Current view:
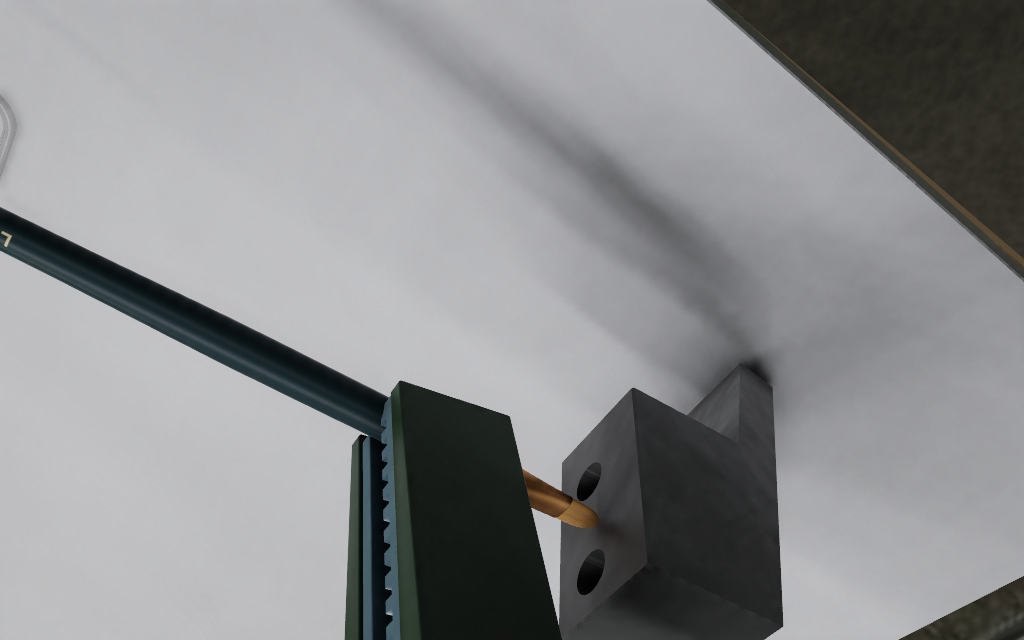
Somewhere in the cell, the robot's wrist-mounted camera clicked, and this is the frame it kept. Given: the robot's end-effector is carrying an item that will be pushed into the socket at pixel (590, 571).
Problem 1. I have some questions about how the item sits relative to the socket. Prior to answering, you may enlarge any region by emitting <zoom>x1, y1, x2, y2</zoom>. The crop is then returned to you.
<zoom>470, 410, 690, 630</zoom>
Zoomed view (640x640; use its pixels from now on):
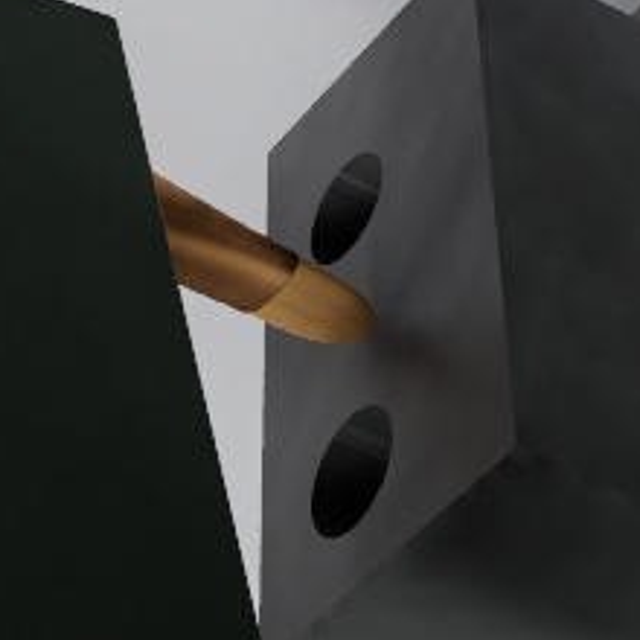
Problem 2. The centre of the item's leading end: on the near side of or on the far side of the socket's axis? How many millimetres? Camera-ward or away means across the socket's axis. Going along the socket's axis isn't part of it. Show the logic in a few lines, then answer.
Leading end at x=371, y=333, socket at x=351, y=471
Gap along the axis ≈ 0.3 mm
Pushed straight in, it lands at x=374, y=335
Its miss has a component of 29.6 px to the far side
Scale that way ≈ 6.74 px/mm
Offset = 29.6 / 6.74 = 4.4 mm
So: 4.4 mm to the far side
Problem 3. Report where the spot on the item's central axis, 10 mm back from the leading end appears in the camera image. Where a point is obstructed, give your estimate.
x=253, y=275
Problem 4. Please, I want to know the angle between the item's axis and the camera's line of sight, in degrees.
62
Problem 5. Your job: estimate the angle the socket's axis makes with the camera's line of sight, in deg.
63
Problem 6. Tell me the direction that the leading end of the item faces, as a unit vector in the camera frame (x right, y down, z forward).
[0.84, 0.47, 0.28]
